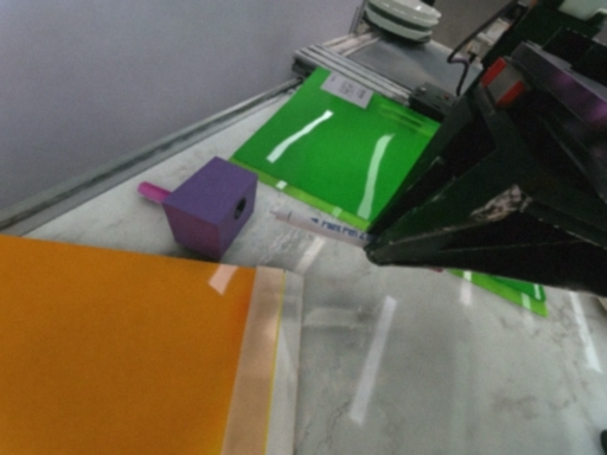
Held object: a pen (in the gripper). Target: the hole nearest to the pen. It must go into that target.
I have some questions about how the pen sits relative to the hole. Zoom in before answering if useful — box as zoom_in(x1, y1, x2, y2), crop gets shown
zoom_in(220, 150, 340, 270)
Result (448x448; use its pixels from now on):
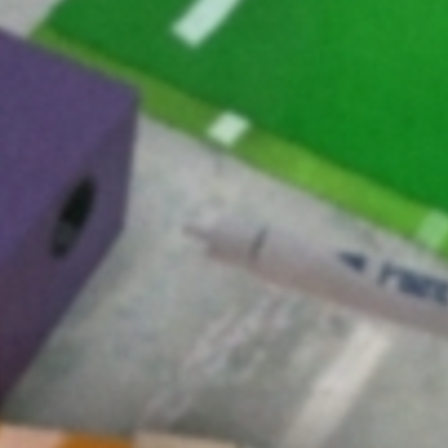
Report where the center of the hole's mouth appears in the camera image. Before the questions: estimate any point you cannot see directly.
(74, 217)
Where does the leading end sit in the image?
(182, 225)
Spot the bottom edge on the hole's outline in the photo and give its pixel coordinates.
(58, 254)
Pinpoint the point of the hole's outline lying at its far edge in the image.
(85, 221)
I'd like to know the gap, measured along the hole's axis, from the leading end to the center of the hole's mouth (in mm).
18.8 mm
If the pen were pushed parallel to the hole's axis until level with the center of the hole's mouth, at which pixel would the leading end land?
(77, 181)
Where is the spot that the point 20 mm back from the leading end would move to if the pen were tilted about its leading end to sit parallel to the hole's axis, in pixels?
(293, 273)
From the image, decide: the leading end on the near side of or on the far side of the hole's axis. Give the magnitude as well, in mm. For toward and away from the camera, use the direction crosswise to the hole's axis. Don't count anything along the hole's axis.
Unclear from this view: probably between 12.0 mm to the near side and 1.0 mm to the near side. A closer look or another angle would help.
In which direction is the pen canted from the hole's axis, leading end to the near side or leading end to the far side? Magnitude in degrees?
Far side, 4 deg
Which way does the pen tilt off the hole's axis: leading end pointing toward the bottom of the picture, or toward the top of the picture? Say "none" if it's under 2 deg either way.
Down
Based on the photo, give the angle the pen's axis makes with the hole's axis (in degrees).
7 deg
